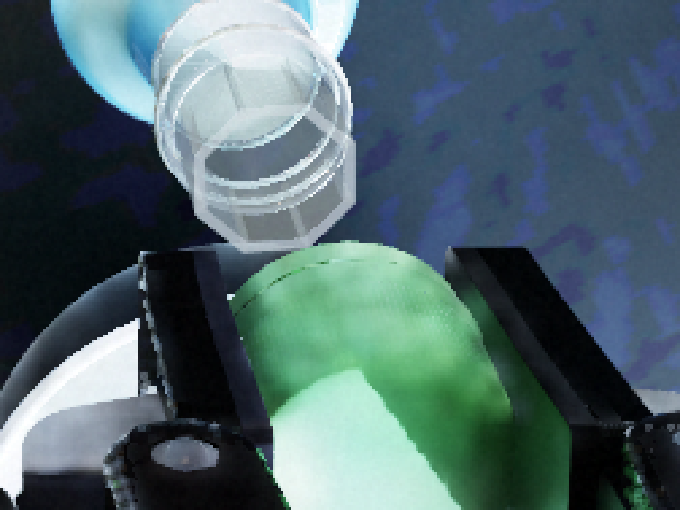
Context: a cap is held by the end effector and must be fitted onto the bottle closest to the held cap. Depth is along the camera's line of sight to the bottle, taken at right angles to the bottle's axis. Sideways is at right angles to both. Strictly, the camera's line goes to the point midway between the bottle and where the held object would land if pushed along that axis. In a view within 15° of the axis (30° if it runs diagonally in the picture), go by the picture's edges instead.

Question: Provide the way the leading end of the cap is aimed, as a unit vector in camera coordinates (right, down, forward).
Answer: [-0.01, -0.40, 0.91]

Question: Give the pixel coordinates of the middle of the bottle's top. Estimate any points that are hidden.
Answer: x=274, y=179

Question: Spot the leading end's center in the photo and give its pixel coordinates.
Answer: x=338, y=354

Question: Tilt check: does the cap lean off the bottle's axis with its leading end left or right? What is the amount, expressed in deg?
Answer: Right, 1°

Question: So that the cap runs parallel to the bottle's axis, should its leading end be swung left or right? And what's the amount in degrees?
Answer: Left, 1°

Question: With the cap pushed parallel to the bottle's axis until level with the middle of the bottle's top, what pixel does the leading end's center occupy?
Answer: x=265, y=153

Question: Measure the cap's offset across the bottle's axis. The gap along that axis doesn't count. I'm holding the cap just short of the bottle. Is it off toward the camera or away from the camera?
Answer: It's off toward the camera.

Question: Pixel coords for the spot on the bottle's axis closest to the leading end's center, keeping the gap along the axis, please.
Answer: x=349, y=384

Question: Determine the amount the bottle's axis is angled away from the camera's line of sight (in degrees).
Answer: 28°

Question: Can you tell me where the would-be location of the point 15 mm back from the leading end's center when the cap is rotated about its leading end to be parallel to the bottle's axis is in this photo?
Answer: x=371, y=447

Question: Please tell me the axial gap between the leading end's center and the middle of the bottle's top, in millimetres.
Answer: 44.1 mm

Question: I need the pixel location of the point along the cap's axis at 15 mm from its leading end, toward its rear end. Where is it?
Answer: x=370, y=450
